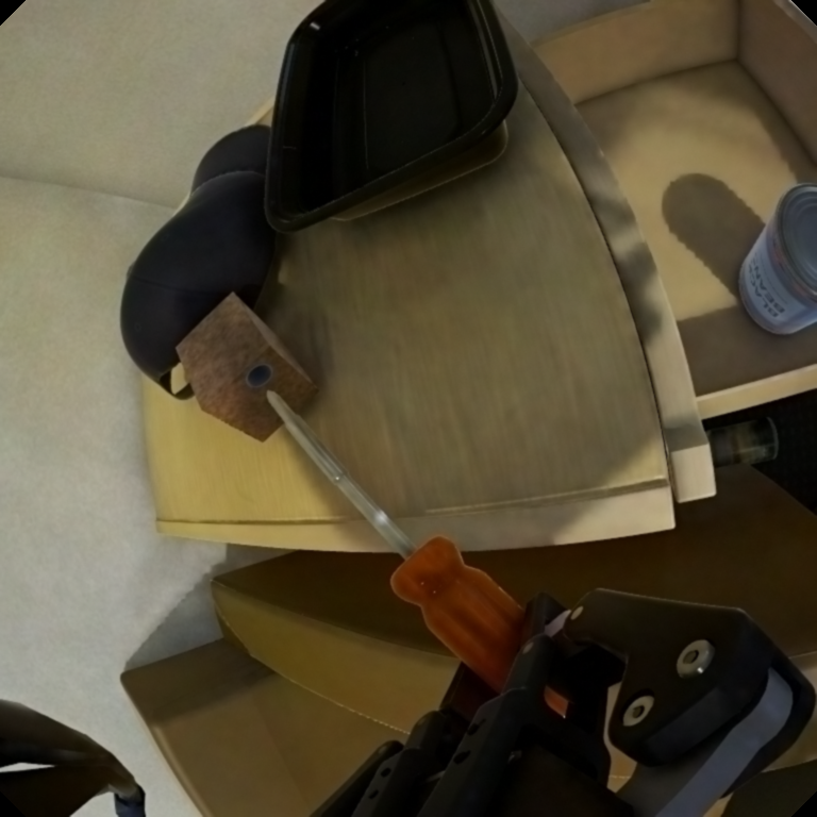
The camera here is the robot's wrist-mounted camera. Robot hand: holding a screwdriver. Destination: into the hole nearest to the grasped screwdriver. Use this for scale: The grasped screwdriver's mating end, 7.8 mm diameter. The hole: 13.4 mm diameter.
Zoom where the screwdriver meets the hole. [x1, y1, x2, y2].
[200, 320, 320, 440]
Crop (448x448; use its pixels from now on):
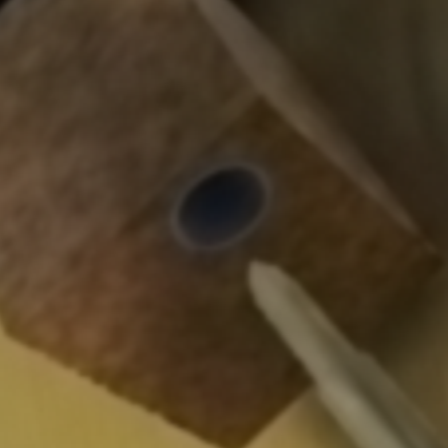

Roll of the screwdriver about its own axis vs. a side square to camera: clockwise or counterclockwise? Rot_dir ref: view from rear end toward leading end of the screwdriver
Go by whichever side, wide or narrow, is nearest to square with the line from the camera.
counterclockwise

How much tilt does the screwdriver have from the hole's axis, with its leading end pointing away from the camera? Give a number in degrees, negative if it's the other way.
-2

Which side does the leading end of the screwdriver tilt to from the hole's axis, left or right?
left

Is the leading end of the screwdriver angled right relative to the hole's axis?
no

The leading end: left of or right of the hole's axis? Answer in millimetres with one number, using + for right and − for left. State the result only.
-0.5

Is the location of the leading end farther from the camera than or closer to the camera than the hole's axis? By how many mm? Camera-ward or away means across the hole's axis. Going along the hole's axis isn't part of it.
5.2 mm closer
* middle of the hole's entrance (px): (221, 207)
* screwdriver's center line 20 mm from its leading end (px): (337, 366)
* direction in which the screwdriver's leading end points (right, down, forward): [-0.68, -0.63, 0.37]
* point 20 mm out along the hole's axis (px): (284, 304)
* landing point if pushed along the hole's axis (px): (204, 187)
